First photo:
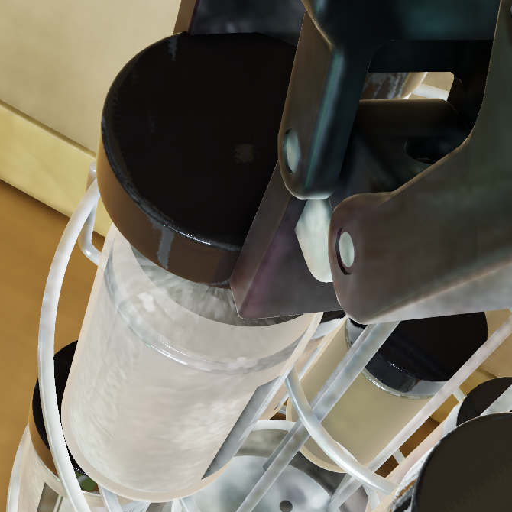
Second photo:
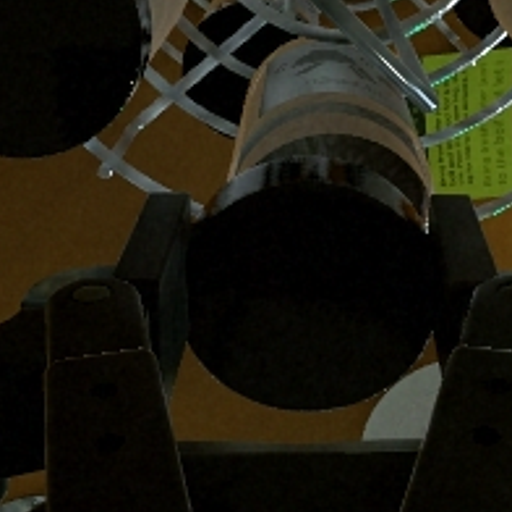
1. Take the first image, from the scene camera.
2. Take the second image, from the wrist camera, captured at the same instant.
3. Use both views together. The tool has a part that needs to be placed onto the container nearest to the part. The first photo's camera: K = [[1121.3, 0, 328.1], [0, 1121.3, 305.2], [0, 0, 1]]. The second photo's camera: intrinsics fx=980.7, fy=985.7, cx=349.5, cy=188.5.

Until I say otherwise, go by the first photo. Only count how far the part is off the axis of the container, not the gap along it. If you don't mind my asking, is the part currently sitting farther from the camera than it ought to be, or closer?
farther
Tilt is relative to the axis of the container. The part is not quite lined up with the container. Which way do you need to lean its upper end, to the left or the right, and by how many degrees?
To the right, 4°
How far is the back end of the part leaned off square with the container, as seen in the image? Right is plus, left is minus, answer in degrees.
-4°
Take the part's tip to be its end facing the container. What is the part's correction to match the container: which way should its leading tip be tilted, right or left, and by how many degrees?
Left, 4 degrees
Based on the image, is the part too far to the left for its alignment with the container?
Yes
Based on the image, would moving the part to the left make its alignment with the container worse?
Yes
